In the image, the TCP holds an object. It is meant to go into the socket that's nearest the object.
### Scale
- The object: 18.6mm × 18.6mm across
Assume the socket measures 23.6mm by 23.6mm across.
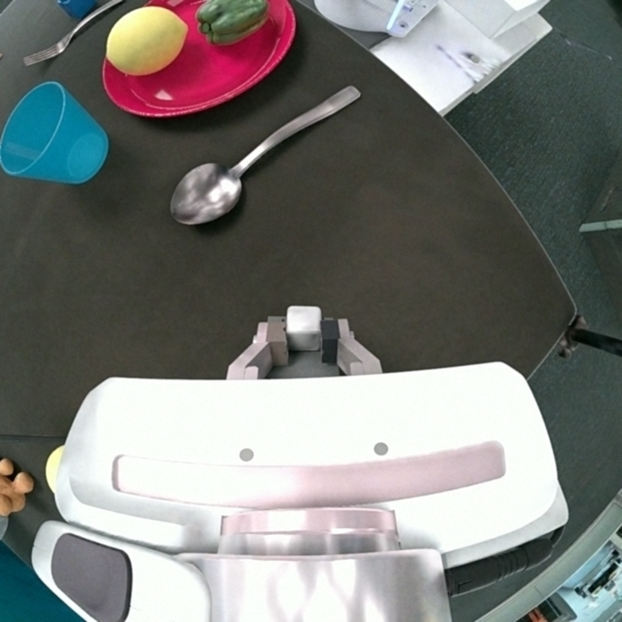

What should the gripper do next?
Tilt the object's rear end 9.7° away from the viewer, pivoting on its leading end. Shift the object 4.4 mm away from the viewer. Then guide it straight in.
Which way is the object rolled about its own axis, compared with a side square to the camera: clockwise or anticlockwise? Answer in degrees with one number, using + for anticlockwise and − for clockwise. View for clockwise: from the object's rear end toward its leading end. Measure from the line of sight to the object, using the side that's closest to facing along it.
2.4
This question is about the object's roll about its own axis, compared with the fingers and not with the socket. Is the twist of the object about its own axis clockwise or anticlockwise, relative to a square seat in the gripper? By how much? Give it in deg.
1.4° clockwise
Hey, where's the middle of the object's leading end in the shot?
(303, 338)
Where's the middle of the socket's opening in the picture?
(306, 337)
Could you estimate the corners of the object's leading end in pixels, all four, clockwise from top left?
(288, 325), (318, 326), (318, 351), (287, 351)
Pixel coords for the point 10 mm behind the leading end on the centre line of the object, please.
(303, 327)
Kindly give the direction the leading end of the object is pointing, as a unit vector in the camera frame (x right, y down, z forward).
[-0.05, 0.66, 0.75]
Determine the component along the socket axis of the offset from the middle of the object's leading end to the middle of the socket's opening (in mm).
3.2
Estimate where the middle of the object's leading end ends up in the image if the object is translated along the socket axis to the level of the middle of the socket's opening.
(303, 342)
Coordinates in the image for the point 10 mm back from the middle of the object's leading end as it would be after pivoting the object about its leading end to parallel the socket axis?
(303, 325)
